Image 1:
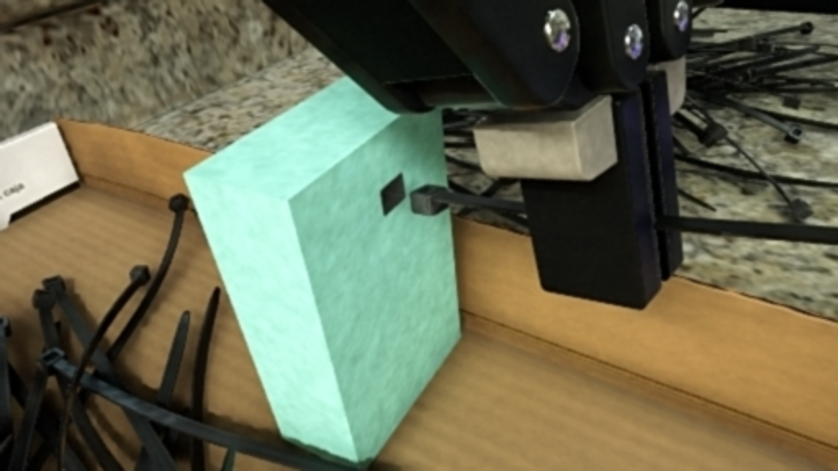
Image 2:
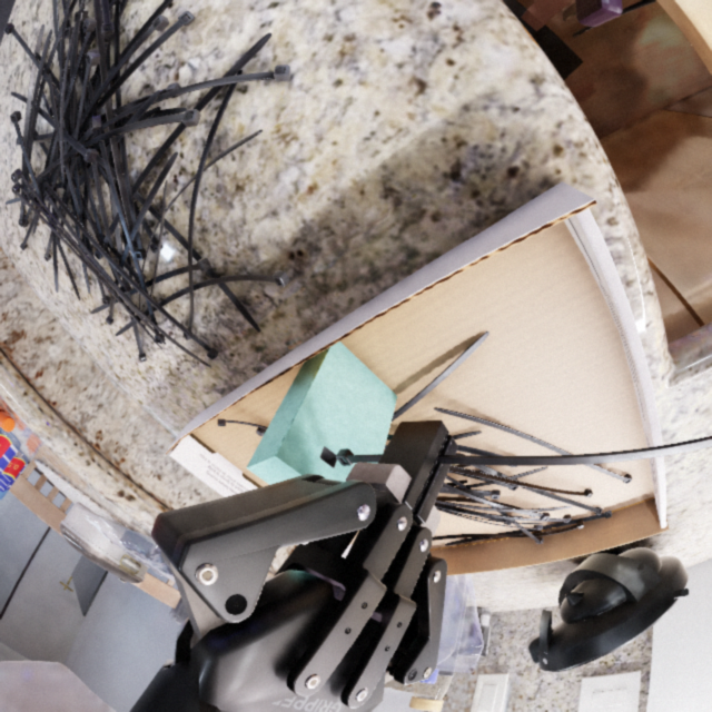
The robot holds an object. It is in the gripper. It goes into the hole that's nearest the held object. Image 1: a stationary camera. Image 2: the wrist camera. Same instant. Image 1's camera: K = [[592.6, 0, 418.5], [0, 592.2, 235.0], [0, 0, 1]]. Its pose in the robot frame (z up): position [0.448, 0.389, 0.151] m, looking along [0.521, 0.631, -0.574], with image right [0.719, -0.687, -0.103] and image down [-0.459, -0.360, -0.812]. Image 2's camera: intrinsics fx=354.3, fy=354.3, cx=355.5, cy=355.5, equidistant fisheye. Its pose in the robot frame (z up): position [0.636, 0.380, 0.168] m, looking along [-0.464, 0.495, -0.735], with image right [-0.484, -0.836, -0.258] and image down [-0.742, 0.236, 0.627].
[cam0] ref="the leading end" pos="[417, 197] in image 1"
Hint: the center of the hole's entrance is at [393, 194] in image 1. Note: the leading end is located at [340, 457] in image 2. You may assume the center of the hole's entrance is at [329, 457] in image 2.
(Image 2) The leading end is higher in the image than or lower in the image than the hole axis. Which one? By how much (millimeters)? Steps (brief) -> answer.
Leading end at [340, 457], hole at [329, 457]
Gap along the axis ≈ 8.2 mm
Pushed straight in, it lands at [330, 461]
Its miss has a component of 4.1 px down in the image
Scale that way ≈ 1.96 px/mm
Offset = 4.1 / 1.96 = 2.1 mm
Answer: Lower, 2.1 mm
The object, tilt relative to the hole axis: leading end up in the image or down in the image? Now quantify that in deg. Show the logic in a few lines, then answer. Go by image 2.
Leading end at [340, 457]
50 mm back along its center line: [426, 457]
If it were straight, that would be at [421, 427]
The difference has a component of 29.6 px down in the image
At about 2.47 px/mm, that's 29.6 / 2.47 = 12.0 mm
Its rear end leans asin(12.0 / 50) = 14° that way, so its leading end points up in the image
Answer: Up, 14 degrees
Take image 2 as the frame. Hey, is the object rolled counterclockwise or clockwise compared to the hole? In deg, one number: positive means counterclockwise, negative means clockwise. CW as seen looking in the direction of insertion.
-9
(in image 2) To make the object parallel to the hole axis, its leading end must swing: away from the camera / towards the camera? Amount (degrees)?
Towards, 3 degrees
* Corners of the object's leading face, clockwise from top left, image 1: [405, 192], [426, 182], [429, 202], [409, 213]
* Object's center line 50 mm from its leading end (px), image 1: [620, 225]
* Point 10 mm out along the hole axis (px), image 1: [428, 202]
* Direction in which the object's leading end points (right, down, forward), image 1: [-0.73, -0.14, 0.67]
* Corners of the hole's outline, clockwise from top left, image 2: [324, 446], [337, 456], [333, 467], [320, 457]
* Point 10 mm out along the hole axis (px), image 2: [342, 452]
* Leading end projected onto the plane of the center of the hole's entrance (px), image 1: [389, 191]
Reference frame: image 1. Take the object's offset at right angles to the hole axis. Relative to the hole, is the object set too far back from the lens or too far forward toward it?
Too far forward toward the lens, 2.1 mm.
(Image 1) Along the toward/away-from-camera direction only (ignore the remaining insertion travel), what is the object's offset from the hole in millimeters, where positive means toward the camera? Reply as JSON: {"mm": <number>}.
{"mm": 2.1}
